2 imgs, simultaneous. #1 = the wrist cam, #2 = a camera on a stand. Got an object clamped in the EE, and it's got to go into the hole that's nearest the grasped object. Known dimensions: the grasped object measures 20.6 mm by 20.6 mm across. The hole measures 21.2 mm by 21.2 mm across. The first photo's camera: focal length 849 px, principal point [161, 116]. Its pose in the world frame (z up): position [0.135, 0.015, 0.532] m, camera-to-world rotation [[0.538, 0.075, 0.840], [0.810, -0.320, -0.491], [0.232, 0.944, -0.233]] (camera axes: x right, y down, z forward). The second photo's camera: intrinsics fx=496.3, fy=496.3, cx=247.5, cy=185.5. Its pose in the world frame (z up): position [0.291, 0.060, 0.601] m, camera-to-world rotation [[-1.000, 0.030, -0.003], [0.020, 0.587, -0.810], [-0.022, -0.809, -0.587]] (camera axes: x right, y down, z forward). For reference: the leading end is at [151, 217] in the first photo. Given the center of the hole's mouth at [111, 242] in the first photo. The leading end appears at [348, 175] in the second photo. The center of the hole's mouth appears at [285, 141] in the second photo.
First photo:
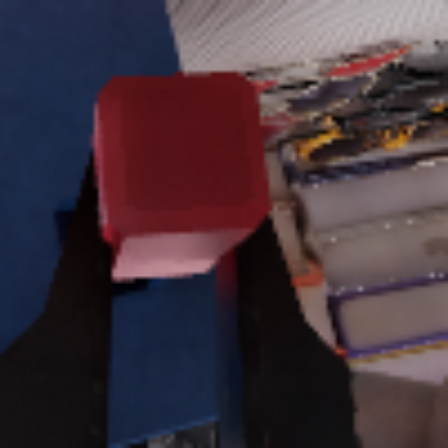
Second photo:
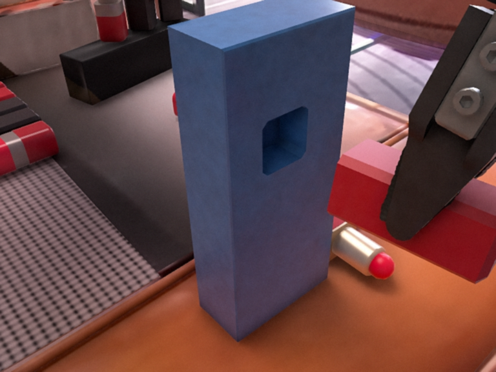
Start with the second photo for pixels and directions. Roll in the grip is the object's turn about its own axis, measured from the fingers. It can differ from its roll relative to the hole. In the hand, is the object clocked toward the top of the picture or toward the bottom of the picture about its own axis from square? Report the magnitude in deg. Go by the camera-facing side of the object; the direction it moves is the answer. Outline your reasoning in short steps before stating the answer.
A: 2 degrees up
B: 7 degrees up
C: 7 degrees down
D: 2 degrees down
Across its leading end, its midline runs from [341, 204] to [355, 145]
Square in the fingers, that would run from [340, 205] to [357, 144]
So it's rolled about 7° toward the bottom of the picture
Answer: C
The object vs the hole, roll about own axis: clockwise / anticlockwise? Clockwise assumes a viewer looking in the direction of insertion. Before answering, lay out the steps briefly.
Across its leading end, its midline runs from [341, 204] to [355, 145]
Matched to the hole, that would run from [344, 202] to [353, 147]
So it's rolled about 9° clockwise
Answer: clockwise
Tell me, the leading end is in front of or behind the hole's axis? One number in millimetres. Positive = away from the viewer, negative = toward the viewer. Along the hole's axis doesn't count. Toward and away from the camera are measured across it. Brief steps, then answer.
The second photo: leading end at [348, 175], hole at [285, 141]
The first photo: leading end at [151, 217], hole at [111, 242]
Let g be the gap along the axis, d the offset away from the second photo's camera, and s the offset downward in the second photo
s ≈ 0.2 mm
In the second photo it looks 22.1 mm out along the axis: 0.79 g + 0.61 d = 22.1
In the first photo it looks 0.3 mm across the axis (down is positive): -0.89 d - 0.47 s = 0.3
Solving: g = 28.3 mm, d = -0.4 mm
Answer: -0.4
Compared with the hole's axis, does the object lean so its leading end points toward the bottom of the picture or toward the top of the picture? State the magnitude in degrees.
down, 5 degrees
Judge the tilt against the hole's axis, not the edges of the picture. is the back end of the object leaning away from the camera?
yes
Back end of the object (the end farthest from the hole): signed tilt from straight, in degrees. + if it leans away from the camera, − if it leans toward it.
10°
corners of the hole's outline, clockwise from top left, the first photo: [51, 201], [148, 184], [171, 283], [72, 305]
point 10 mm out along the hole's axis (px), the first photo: [123, 234]
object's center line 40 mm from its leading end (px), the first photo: [179, 159]
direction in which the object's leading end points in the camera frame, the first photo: [-0.10, 0.30, 0.95]
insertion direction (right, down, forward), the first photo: [-0.29, 0.30, 0.91]
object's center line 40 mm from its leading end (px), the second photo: [480, 232]
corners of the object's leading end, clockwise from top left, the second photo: [338, 156], [371, 136], [357, 192], [325, 216]
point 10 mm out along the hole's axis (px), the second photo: [306, 152]
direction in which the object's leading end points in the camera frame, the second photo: [-0.78, -0.39, 0.50]
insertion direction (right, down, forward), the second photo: [-0.65, -0.43, 0.62]
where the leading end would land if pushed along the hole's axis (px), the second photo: [284, 141]
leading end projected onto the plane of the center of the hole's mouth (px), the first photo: [113, 243]
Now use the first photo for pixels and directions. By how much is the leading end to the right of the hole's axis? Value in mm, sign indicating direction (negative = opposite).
0.5
